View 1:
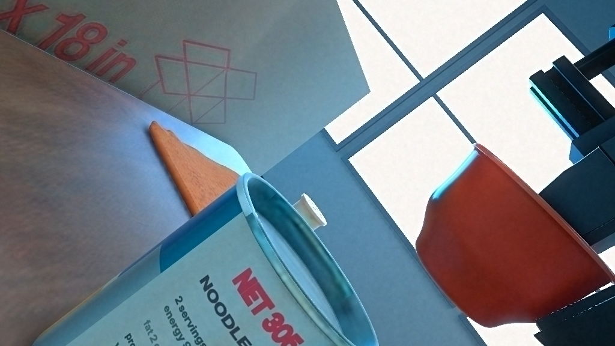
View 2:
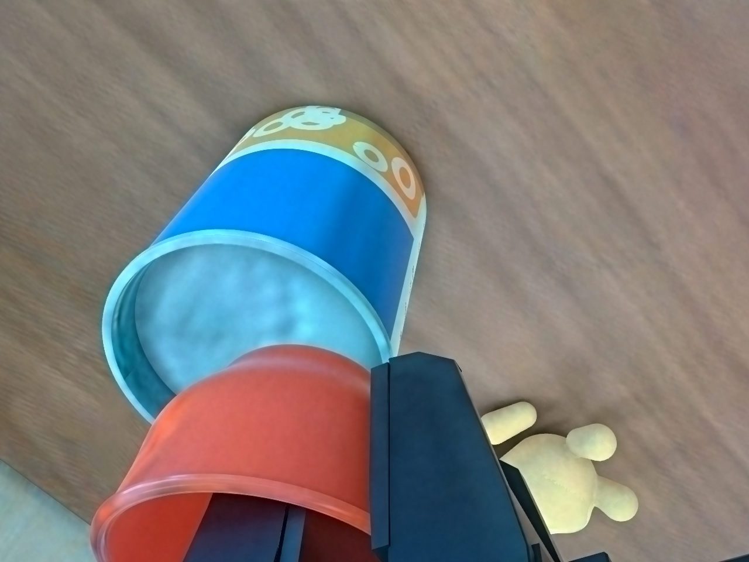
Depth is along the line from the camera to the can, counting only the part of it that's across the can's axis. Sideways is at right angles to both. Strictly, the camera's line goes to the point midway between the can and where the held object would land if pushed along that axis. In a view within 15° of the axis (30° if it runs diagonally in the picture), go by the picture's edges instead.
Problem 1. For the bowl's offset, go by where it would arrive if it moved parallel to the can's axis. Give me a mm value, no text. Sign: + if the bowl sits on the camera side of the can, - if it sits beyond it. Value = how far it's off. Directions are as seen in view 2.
24.1

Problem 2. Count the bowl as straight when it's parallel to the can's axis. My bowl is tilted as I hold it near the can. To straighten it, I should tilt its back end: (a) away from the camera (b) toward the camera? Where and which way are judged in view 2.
b

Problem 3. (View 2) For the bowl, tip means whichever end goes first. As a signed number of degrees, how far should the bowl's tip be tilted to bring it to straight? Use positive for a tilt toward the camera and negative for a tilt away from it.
-8.4°

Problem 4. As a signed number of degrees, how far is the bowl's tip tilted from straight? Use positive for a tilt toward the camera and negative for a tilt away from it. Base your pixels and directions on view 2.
+8.4°

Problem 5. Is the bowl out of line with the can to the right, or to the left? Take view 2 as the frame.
right

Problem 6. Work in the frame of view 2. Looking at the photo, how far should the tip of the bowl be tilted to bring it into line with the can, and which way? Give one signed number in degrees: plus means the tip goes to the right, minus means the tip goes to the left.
5.0°
